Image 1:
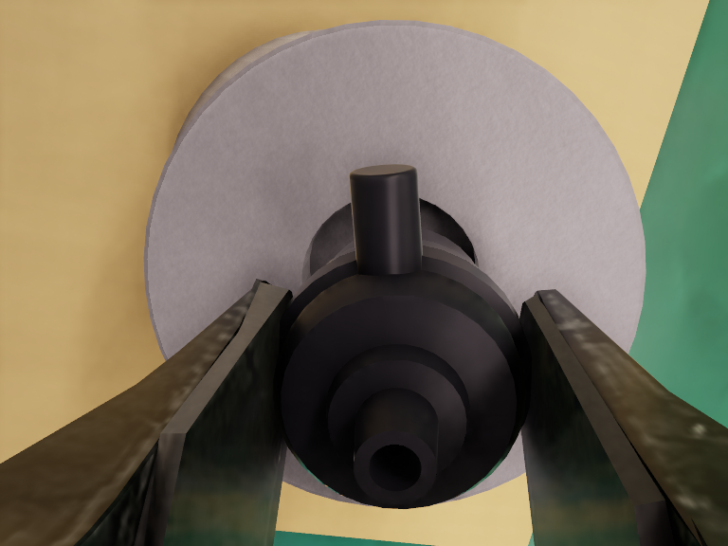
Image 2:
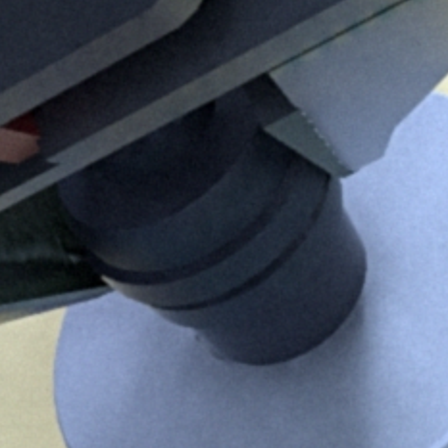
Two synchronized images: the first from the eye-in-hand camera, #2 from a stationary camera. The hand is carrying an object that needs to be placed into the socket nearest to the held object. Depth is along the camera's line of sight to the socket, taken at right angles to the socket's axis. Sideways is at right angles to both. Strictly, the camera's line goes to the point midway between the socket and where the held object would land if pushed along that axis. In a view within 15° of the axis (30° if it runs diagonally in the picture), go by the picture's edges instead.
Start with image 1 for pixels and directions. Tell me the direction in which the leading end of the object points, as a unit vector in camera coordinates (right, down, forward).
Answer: [0.06, -0.30, 0.95]

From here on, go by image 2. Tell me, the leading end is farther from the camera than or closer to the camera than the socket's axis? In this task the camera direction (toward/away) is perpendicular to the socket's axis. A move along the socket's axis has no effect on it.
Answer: closer

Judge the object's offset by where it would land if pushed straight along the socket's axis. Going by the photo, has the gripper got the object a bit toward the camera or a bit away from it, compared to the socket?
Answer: A bit toward the camera, 4.2 mm.

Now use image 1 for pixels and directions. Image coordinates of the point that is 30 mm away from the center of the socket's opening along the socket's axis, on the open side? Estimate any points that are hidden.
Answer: x=385, y=337

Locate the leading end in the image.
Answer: x=402, y=309

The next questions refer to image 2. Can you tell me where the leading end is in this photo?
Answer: x=278, y=283

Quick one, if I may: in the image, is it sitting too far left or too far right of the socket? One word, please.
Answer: right

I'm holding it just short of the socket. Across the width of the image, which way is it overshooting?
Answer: To the right.

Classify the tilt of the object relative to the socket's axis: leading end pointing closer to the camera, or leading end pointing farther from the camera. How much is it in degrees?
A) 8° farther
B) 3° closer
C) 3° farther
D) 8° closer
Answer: C

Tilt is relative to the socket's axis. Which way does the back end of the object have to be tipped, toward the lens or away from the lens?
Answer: Away from the lens

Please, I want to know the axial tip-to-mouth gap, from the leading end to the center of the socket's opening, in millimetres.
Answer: 3.3

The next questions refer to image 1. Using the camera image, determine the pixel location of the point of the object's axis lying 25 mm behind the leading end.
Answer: x=399, y=370

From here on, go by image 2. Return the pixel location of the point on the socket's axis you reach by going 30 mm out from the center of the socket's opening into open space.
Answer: x=175, y=155

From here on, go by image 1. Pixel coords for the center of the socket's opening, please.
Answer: x=390, y=282

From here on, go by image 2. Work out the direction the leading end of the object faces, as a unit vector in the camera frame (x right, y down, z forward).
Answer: [0.43, 0.43, 0.79]

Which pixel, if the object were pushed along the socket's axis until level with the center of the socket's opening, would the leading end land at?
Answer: x=287, y=295

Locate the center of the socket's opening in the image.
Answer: x=272, y=283

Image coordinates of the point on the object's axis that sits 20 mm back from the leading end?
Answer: x=217, y=206

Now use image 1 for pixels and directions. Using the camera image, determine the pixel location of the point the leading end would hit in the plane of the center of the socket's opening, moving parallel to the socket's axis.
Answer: x=402, y=303

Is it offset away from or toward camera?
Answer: Away

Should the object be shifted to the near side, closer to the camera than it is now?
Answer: Yes
